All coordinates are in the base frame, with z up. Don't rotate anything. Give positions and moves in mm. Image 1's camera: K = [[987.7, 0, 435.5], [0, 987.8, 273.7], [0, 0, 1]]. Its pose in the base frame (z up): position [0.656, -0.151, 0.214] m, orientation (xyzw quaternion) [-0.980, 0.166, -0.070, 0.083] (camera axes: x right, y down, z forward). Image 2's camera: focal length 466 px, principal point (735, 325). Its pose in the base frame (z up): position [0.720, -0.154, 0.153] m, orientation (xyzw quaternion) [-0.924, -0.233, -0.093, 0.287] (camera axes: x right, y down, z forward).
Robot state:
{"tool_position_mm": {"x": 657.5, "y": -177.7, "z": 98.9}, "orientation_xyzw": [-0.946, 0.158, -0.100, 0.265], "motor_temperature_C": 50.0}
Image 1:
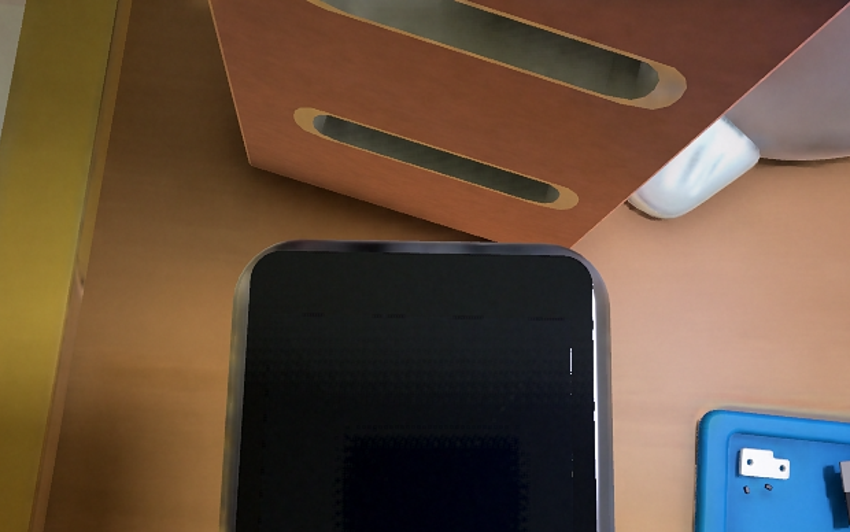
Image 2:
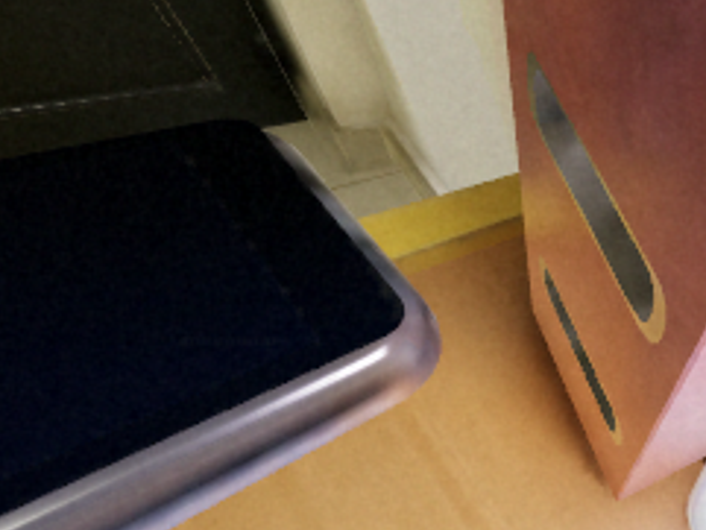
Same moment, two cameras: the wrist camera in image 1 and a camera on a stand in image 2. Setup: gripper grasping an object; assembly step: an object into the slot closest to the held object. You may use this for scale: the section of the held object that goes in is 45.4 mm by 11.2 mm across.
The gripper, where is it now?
{"x": 657.5, "y": -177.7, "z": 98.9}
